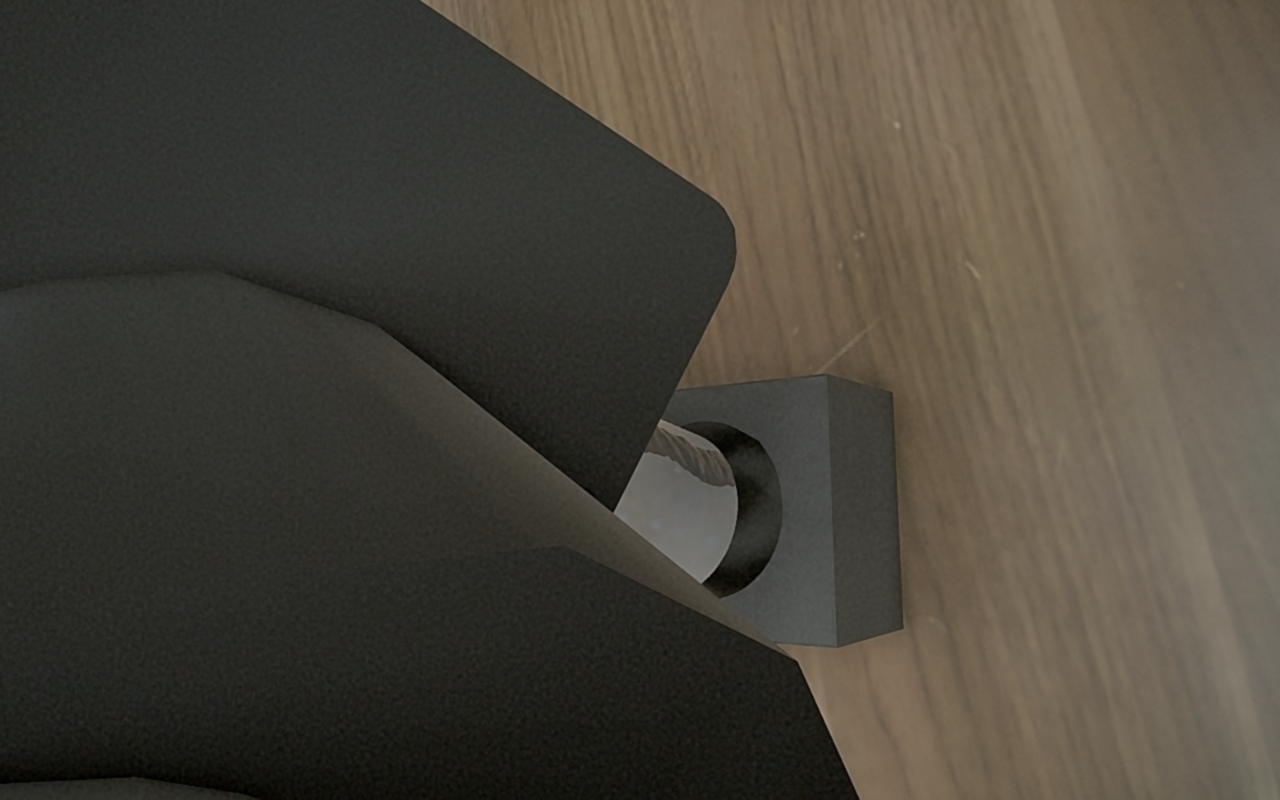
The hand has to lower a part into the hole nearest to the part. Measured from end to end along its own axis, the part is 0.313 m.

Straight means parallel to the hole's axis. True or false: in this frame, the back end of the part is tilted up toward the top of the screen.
True
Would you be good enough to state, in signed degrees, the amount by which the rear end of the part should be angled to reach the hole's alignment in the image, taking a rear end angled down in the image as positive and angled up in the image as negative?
+10.4°
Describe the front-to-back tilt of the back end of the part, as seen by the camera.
Leaning away from the camera
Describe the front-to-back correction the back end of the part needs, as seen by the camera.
Leaning toward the camera
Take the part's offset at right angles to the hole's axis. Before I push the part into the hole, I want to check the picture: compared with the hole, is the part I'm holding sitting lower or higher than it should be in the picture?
lower
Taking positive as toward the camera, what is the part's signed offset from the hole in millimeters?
-8 mm
